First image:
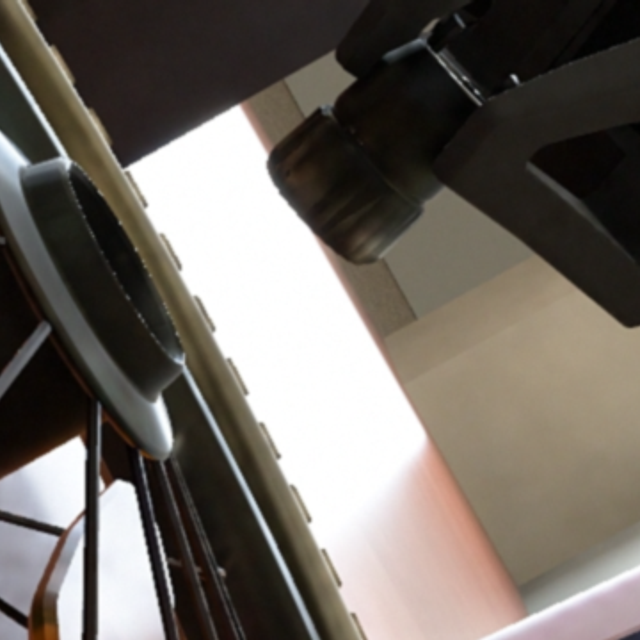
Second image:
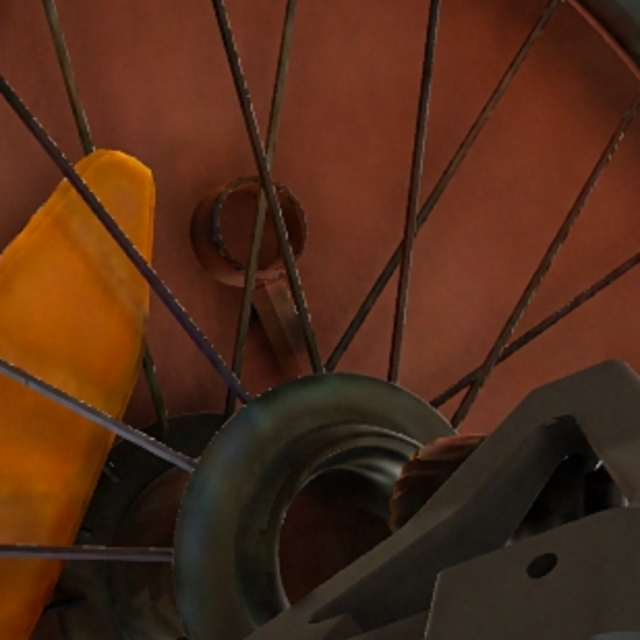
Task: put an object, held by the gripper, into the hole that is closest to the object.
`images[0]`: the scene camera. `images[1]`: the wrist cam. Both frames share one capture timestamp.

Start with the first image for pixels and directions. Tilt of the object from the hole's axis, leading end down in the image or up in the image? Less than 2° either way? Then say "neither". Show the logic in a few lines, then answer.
Leading end at (313, 216)
30 mm back along its center line: (455, 83)
If it were straight, that would be at (483, 121)
The difference has a component of 46.7 px up in the image
At about 6.56 px/mm, that's 46.7 / 6.56 = 7.1 mm
Its back end leans asin(7.1 / 30) = 14° that way, so its leading end points down in the image
Final answer: down

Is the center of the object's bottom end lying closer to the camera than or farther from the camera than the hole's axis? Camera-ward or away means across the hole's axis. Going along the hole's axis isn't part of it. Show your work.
The first image: leading end at (313, 216), hole at (125, 262)
The second image: leading end at (437, 523), hole at (377, 549)
Let g be the gap along the axis, d the offset away from the first image's camera, and s the offset downward in the first image
s ≈ 7.8 mm
In the first image it looks 28.8 mm out along the axis: 0.99 g + 0.13 d = 28.8
In the second image it looks -2.8 mm across the axis (down is positive): 0.88 d - 0.48 s = -2.8
Solving: g = 29.0 mm, d = 1.1 mm
Final answer: farther

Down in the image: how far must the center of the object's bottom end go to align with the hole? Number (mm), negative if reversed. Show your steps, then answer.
Leading end at (313, 216), hole at (125, 262)
Gap along the axis ≈ 28.9 mm
Pushed straight in, it lands at (151, 306)
Its miss has a component of 50.5 px down in the image
Scale that way ≈ 6.44 px/mm
Offset = 50.5 / 6.44 = 7.8 mm
Final answer: -7.8

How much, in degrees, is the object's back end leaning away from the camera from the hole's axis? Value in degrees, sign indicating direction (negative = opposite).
-8

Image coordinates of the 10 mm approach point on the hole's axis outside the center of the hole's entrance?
(181, 231)

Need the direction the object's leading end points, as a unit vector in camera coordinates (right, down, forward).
[-0.72, 0.66, 0.21]

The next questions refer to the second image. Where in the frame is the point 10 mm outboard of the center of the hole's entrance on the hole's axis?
(411, 546)

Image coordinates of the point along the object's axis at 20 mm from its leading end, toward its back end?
(550, 510)

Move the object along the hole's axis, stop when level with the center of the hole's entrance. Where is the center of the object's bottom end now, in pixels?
(335, 535)
